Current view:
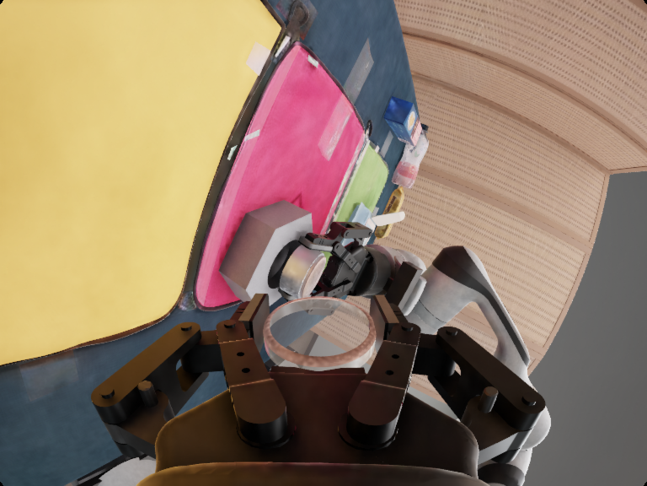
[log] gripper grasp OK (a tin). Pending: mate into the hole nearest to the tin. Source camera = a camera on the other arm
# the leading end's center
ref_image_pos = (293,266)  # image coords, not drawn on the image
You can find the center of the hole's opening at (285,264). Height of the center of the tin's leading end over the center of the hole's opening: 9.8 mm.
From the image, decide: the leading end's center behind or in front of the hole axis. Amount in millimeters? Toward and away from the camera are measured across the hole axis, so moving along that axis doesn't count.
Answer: Hard to tell from this view: somewhere between 5.0 mm in front and 7.0 mm behind. I'd look again from closer, or from another side.

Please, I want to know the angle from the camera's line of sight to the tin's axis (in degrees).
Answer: 73

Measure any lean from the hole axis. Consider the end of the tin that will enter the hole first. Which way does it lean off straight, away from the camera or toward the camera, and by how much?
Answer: Toward the camera, 4°

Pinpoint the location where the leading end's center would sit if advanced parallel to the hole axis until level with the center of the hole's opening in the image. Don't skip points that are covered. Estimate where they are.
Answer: (286,262)

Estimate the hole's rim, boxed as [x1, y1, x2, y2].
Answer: [267, 240, 301, 288]

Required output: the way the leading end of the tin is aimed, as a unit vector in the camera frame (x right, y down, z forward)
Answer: [-0.87, -0.43, 0.24]

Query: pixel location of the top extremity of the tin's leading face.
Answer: (305,244)

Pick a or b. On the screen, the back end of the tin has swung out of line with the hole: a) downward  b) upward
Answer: b

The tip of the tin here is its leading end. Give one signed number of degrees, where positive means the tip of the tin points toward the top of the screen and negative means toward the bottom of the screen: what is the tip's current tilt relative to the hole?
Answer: -2

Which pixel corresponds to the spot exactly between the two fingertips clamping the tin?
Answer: (294,268)

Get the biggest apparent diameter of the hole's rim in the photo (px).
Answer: 55

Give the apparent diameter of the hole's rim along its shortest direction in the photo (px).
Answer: 22
